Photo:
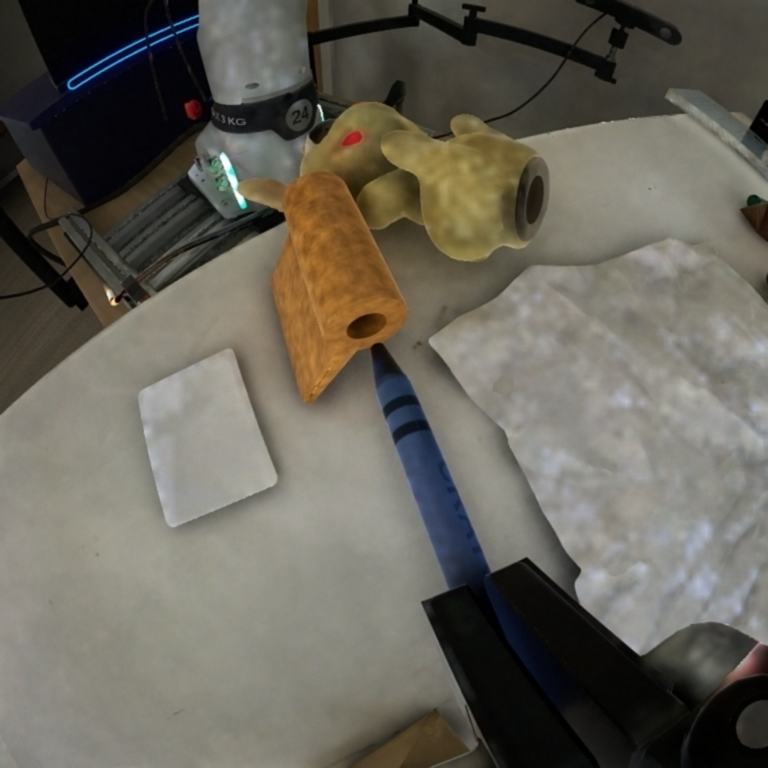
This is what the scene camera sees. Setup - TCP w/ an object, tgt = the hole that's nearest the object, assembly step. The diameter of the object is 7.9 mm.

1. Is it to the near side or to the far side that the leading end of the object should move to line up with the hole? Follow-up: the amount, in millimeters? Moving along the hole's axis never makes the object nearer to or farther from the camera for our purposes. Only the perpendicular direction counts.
0 mm

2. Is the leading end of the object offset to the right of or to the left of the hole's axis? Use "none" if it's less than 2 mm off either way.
none

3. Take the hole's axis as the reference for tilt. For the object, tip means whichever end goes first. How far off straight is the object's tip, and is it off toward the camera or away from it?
12°, away from the camera

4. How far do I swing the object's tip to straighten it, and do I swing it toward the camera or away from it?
12°, toward the camera

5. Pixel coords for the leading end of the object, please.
(376, 346)

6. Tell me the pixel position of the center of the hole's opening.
(366, 326)

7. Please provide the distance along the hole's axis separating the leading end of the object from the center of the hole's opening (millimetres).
6 mm

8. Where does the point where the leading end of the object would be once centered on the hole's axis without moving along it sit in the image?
(375, 347)

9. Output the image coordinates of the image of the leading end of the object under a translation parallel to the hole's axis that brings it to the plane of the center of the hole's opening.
(368, 325)
